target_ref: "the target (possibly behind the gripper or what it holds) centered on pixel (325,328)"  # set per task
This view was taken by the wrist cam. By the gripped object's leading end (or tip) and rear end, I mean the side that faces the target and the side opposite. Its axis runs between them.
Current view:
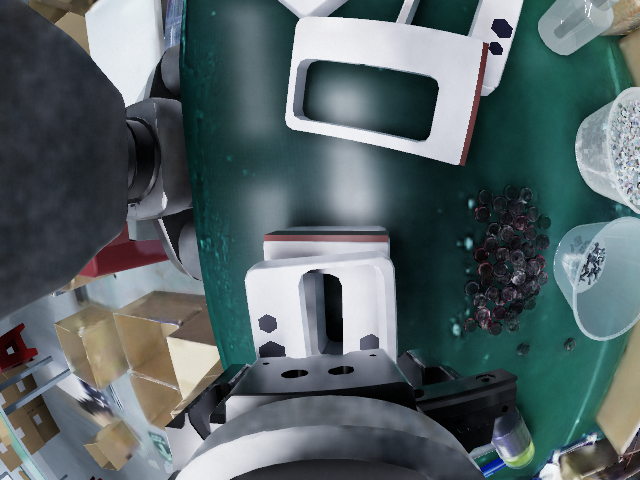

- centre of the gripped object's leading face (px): (327, 351)
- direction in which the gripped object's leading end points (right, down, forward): [0.01, -0.12, 0.99]
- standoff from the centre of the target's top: 12.5 mm
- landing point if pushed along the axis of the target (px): (332, 339)
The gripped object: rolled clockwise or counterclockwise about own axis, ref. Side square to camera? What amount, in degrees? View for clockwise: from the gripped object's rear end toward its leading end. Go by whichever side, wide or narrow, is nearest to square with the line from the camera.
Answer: counterclockwise, 3 deg
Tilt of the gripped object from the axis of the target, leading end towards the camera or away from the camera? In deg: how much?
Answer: away, 9 deg
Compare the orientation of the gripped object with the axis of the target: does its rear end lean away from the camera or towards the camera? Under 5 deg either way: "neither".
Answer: towards
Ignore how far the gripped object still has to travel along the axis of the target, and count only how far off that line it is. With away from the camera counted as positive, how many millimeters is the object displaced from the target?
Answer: 5.4 mm
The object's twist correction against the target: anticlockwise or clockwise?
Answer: The twist correction is clockwise.
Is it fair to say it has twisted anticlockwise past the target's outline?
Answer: Yes
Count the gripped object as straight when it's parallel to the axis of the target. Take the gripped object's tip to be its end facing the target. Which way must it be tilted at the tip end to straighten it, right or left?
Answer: right
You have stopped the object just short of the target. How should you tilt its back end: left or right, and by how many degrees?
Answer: Left, 11°
